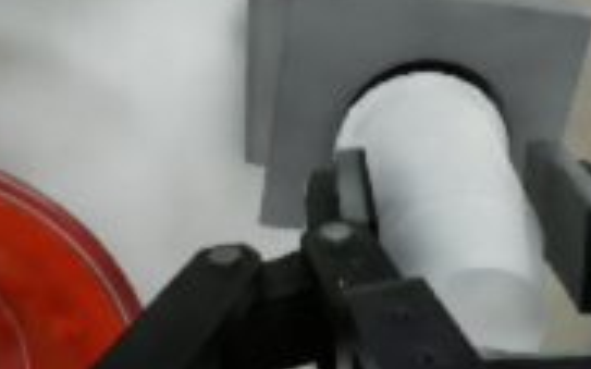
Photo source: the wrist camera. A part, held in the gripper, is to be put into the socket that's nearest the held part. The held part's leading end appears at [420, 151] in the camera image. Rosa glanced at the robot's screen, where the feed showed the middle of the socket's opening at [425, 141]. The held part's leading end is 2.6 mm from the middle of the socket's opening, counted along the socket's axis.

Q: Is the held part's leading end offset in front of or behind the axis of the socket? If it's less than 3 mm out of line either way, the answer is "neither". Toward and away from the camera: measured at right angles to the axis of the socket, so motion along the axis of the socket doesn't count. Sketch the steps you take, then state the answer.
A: Leading end at [420, 151], socket at [425, 141]
Gap along the axis ≈ 2.6 mm
Pushed straight in, it lands at [419, 147]
Its miss has a component of 4.0 px away from the viewer
Scale that way ≈ 3.25 px/mm
Offset = 4.0 / 3.25 = 1.2 mm
Answer: neither

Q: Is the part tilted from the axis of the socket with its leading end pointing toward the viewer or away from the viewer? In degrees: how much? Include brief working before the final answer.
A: If it were straight, the part would be seen about 27° from end-on
It's seen about 29° from end-on
Its tail end leans 29 - 27 = 2° away from the viewer, so its leading end points toward the viewer
Answer: 2° toward

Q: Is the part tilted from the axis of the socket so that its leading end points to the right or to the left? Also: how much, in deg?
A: 1° left
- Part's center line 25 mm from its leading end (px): [436, 199]
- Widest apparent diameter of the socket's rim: 174 px
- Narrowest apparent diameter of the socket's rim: 156 px
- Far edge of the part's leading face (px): [440, 221]
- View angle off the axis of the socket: 26°
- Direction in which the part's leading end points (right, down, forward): [-0.04, -0.36, 0.93]
